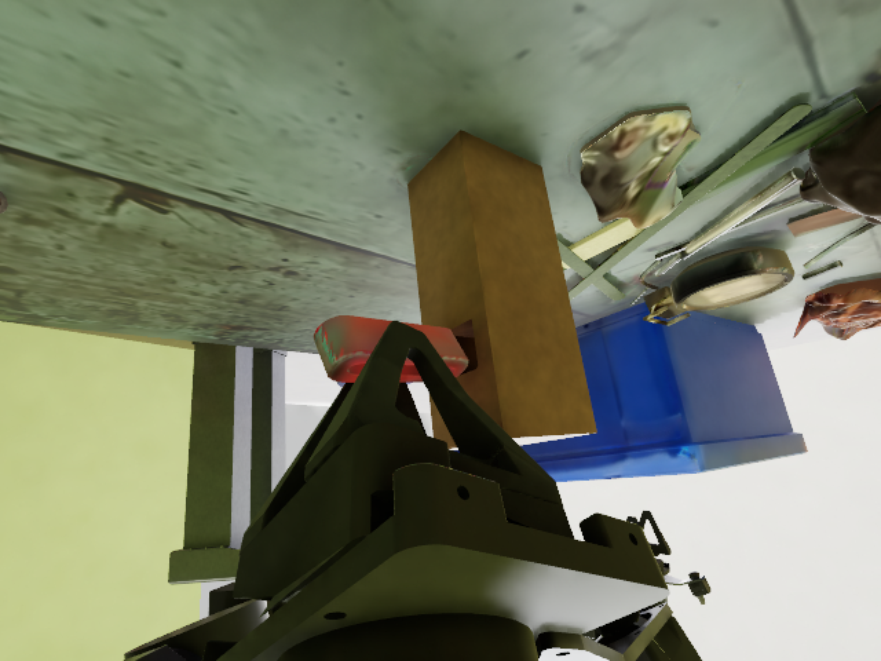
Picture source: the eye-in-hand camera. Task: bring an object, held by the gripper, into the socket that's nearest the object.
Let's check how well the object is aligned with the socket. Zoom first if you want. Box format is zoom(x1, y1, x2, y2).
zoom(300, 270, 510, 480)
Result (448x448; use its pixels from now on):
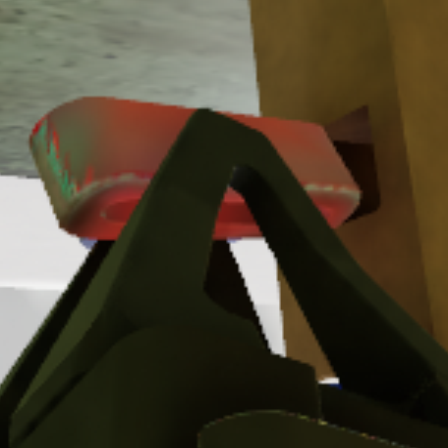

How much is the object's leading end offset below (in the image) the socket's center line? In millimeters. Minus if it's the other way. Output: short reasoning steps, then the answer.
Leading end at (333, 184), socket at (339, 170)
Gap along the axis ≈ 1.5 mm
Pushed straight in, it lands at (339, 184)
Its miss has a component of 13.8 px toward the bottom of the picture
Scale that way ≈ 4.87 px/mm
Offset = 13.8 / 4.87 = 2.8 mm
Answer: 2.8

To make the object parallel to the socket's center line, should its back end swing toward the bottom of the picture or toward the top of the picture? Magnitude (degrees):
0°

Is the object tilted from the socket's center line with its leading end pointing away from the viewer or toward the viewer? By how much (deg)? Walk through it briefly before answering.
If it were straight, the object would be seen about 52° from end-on
It's seen about 42° from end-on
Its back end leans 52 - 42 = 10° toward the viewer, so its leading end points away from the viewer
Answer: Away, 10°

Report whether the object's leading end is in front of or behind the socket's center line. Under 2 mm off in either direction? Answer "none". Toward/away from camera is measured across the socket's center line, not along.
none

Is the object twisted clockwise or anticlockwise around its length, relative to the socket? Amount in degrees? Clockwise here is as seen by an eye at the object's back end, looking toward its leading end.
Anticlockwise, 24°

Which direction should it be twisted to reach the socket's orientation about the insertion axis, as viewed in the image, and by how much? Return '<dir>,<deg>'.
clockwise,24
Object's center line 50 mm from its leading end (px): (132, 171)
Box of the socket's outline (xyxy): [302, 104, 381, 234]
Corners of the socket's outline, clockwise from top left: (302, 136), (367, 104), (381, 209), (313, 234)
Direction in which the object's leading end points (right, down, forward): [0.70, 0.08, 0.71]
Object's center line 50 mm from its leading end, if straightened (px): (107, 166)
